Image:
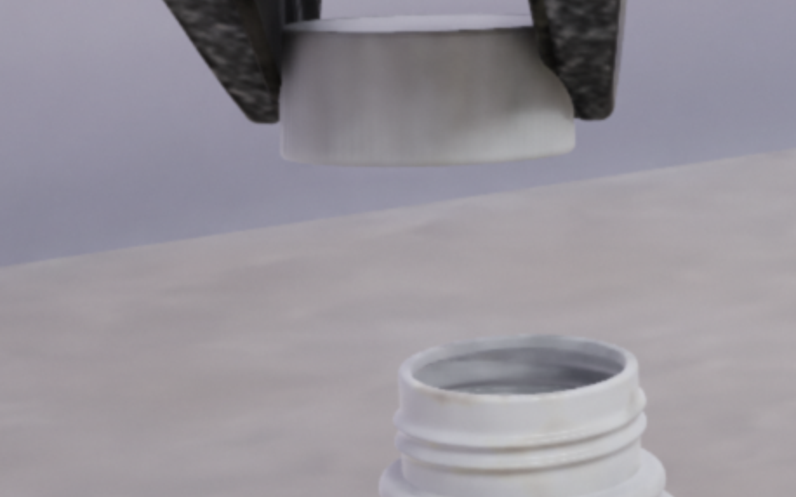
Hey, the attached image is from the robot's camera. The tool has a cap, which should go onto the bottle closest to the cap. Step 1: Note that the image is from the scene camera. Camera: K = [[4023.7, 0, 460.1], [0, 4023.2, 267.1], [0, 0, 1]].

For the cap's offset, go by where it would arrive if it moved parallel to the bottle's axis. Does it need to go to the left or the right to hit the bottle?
right

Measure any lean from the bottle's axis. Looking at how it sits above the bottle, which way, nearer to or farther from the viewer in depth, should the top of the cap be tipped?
Toward the viewer

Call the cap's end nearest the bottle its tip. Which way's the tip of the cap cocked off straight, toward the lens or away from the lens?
Toward

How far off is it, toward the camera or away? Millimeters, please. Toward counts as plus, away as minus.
+10.6 mm
